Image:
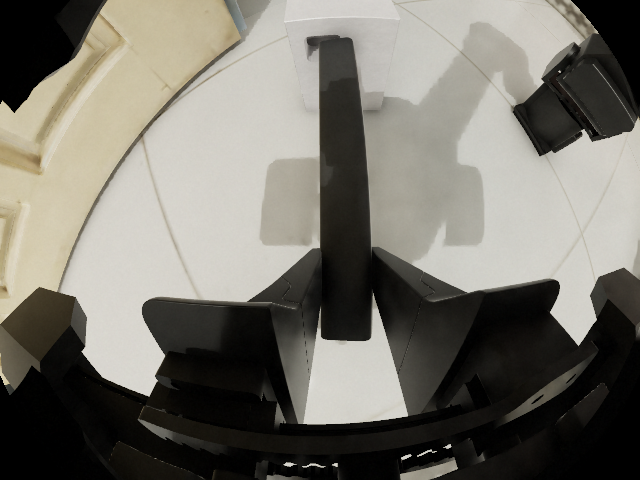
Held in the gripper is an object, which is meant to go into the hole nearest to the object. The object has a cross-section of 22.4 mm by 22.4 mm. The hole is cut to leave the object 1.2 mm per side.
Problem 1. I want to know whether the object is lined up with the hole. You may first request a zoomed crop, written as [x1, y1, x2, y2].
[260, 0, 420, 160]
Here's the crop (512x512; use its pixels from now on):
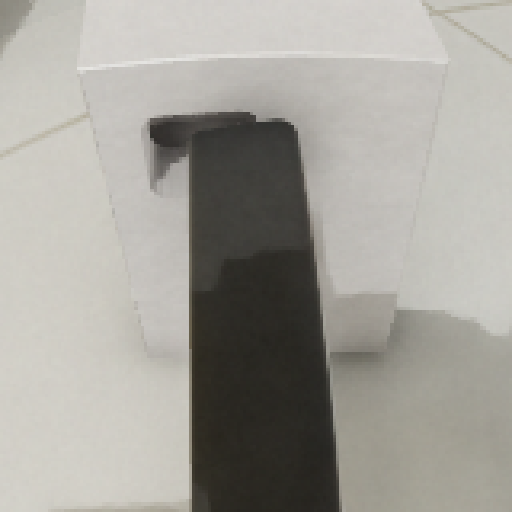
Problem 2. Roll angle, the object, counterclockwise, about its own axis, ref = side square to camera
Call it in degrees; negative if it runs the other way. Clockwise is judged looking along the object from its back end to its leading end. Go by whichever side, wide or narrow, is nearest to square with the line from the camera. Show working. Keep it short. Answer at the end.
Across its leading end, its midline runs from (196, 169) to (302, 154)
Square to the camera, that would run from (195, 165) to (302, 159)
So it's rolled about 7° counterclockwise
Answer: 7
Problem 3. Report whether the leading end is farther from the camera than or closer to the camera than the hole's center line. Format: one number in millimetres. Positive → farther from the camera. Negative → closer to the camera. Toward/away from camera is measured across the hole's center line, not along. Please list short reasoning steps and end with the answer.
Leading end at (248, 161), hole at (203, 156)
Gap along the axis ≈ 2.9 mm
Pushed straight in, it lands at (248, 153)
Its miss has a component of 0.0 px closer to the camera
Scale that way ≈ 3.34 px/mm
Offset = 0.0 / 3.34 = 0.0 mm
Answer: 0.0
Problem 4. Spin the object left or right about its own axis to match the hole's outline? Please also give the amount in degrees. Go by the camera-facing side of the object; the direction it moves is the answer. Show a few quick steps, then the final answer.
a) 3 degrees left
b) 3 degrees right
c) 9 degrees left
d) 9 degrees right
Across its leading end, its midline runs from (196, 169) to (302, 154)
Matched to the hole, that would run from (195, 163) to (302, 160)
So it's rolled about 9° left
Answer: d
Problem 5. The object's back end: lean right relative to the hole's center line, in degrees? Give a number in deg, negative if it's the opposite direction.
-1
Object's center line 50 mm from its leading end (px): (261, 330)
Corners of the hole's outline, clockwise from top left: (137, 118), (261, 110), (262, 193), (152, 199)
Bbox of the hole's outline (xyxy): [137, 110, 262, 199]
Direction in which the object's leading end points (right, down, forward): [-0.01, -0.99, 0.11]
